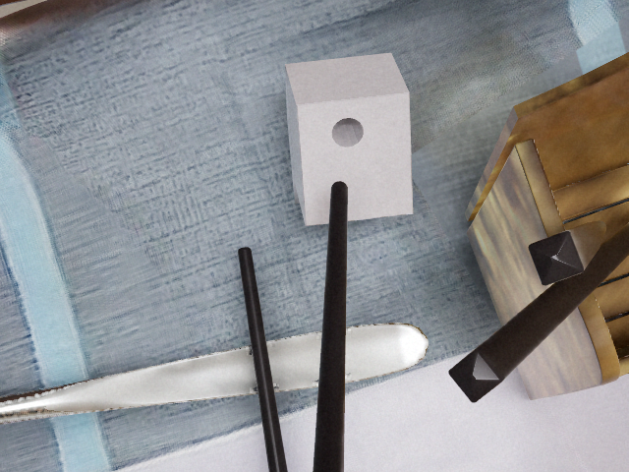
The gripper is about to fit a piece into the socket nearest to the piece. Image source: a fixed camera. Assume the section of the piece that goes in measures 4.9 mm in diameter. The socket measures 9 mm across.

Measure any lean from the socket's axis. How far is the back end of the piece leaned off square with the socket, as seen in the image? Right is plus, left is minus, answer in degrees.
-11°
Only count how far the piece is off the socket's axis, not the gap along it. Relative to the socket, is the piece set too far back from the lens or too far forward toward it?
Too far back from the lens, 1 mm.
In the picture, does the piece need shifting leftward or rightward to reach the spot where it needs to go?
It needs shifting rightward.
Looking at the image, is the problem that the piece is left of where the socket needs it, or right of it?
It's left of it.
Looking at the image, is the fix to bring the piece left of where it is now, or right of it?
The fix is to bring it right.
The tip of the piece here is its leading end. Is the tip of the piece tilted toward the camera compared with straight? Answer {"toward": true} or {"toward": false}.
{"toward": true}
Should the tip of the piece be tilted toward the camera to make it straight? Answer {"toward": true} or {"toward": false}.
{"toward": false}
